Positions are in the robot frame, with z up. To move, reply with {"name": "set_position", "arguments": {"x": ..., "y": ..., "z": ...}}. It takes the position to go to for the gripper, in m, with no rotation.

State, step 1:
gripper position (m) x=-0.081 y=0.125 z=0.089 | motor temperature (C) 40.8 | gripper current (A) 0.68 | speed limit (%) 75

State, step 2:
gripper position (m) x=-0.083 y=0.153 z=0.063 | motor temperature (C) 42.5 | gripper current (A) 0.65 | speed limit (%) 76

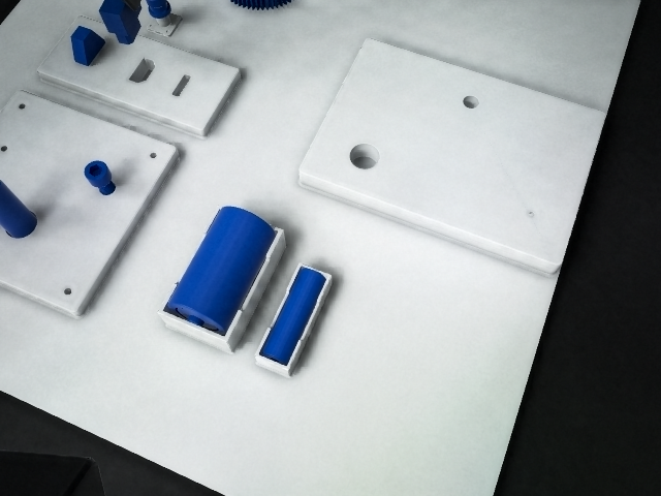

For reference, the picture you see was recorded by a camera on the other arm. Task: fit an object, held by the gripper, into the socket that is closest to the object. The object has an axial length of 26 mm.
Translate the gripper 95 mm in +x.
{"name": "set_position", "arguments": {"x": 0.012, "y": 0.153, "z": 0.063}}

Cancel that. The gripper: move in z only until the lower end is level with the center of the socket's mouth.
{"name": "set_position", "arguments": {"x": -0.083, "y": 0.153, "z": 0.033}}

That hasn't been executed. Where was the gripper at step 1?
x=-0.081 y=0.125 z=0.089
